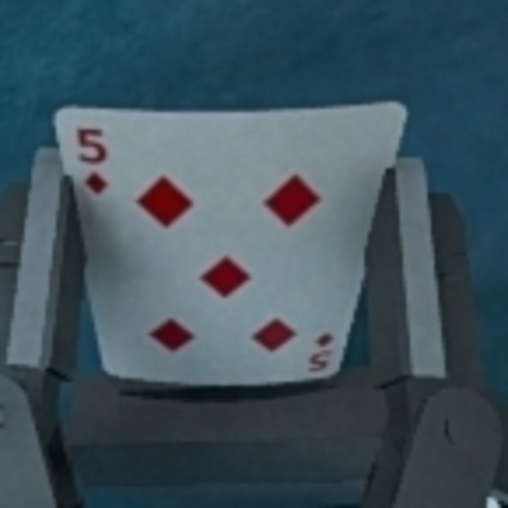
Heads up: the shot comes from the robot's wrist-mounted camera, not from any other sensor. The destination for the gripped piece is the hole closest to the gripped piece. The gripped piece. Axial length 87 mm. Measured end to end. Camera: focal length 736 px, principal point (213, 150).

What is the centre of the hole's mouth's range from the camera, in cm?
19.5 cm

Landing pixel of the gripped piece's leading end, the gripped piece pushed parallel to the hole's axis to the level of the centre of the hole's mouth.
(223, 402)

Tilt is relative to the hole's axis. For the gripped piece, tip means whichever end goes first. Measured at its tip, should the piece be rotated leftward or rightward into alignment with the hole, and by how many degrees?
Rightward, 4°

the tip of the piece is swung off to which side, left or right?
left

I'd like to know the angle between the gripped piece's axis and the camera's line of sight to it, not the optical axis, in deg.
27

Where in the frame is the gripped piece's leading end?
(221, 379)

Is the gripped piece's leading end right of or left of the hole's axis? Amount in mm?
1 mm left

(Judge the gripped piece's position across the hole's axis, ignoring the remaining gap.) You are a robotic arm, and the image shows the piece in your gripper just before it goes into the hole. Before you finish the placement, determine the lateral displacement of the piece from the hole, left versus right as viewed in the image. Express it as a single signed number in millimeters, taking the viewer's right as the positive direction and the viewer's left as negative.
-1 mm

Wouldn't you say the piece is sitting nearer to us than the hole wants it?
Yes

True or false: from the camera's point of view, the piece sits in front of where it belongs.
True

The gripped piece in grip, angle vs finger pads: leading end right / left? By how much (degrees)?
0 degrees

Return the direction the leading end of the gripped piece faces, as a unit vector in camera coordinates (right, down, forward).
[-0.01, 0.70, 0.71]

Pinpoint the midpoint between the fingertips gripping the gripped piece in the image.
(227, 188)

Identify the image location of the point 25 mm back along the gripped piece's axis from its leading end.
(223, 322)
